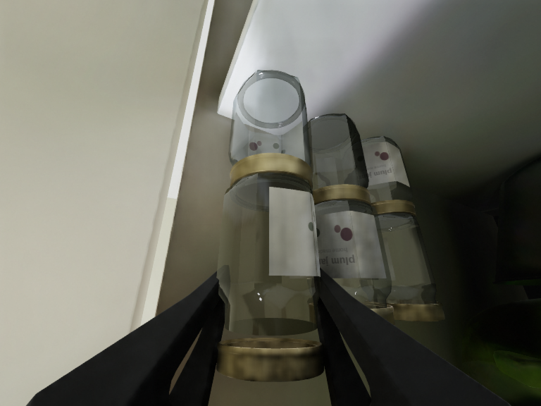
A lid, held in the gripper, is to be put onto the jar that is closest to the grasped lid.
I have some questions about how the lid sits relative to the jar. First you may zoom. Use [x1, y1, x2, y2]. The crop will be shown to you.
[190, 256, 340, 406]
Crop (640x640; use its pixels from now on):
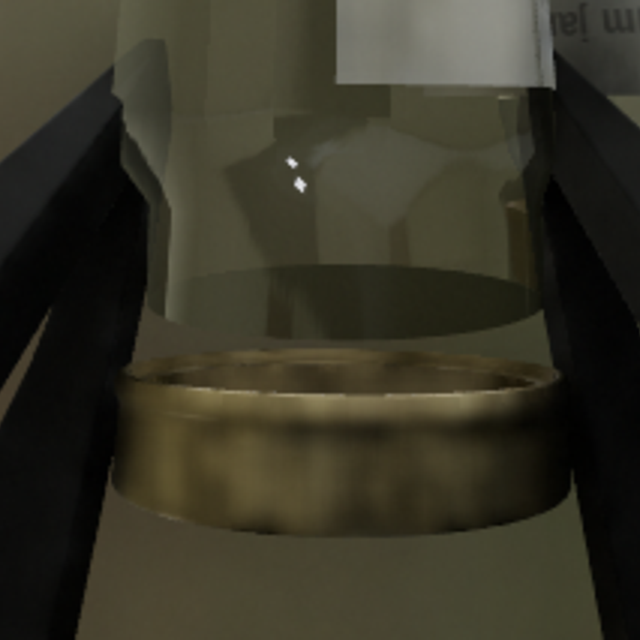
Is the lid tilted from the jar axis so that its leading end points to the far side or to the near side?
far side
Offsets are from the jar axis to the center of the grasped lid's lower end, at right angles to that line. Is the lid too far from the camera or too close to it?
Too far from the camera, by 6.1 mm.
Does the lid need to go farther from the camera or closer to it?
Closer to the camera, by 6.1 mm.
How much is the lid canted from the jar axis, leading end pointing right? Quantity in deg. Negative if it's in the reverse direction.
0
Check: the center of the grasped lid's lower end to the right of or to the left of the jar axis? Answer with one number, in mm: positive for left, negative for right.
0.3
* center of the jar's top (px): (345, 295)
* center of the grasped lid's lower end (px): (342, 367)
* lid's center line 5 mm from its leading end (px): (341, 424)
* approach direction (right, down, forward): [0.00, -0.93, 0.37]
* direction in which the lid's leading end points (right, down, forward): [0.01, -0.87, 0.50]
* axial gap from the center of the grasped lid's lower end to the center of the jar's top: 7.8 mm
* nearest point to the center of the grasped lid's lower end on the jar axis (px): (345, 383)
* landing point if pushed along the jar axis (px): (342, 284)
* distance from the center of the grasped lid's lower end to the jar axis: 6.2 mm
